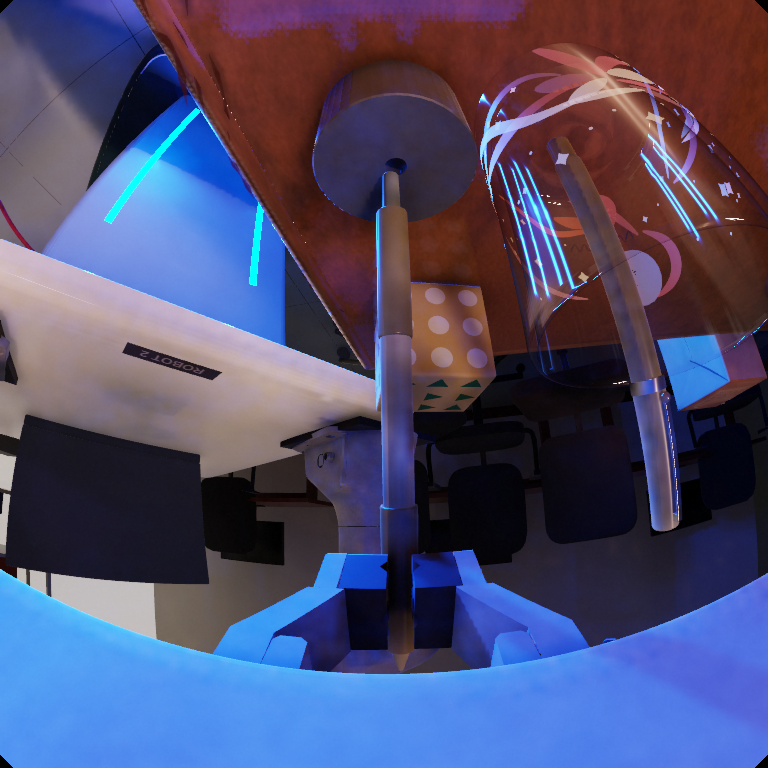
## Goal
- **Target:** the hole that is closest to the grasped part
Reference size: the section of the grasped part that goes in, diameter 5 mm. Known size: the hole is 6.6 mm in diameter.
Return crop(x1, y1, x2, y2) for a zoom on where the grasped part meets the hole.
crop(330, 130, 460, 260)
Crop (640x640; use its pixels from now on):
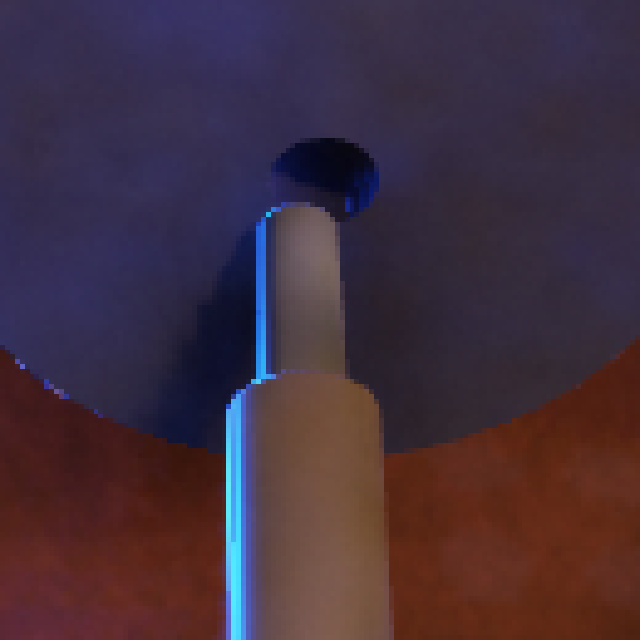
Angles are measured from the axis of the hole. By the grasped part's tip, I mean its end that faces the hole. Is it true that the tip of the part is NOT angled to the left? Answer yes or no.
yes
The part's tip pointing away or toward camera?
toward
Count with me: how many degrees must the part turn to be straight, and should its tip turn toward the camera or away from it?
15 degrees, away from the camera.
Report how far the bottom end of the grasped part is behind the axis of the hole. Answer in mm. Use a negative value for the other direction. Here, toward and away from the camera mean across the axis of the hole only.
2.5
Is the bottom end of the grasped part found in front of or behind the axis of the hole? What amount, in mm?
Behind, 2.5 mm
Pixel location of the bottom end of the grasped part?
[297, 223]
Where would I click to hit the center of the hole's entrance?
[324, 181]
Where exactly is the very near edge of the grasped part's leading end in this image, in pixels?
[294, 199]
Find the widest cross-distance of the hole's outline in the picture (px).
111 px
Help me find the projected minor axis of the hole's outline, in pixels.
86 px
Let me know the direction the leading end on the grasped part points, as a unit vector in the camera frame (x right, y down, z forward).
[-0.02, -0.99, 0.12]
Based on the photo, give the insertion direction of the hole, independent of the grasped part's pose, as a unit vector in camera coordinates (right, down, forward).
[-0.03, -0.93, 0.38]
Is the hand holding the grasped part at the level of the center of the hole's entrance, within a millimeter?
Yes
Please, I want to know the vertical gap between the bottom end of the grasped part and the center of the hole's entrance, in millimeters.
0.9 mm
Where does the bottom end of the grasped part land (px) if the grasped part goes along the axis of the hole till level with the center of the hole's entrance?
[296, 215]
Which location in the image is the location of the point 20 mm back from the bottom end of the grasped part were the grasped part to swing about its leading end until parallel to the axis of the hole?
[311, 433]
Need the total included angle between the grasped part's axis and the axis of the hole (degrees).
15°
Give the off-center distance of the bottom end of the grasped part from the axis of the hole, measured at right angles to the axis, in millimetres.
3.1 mm
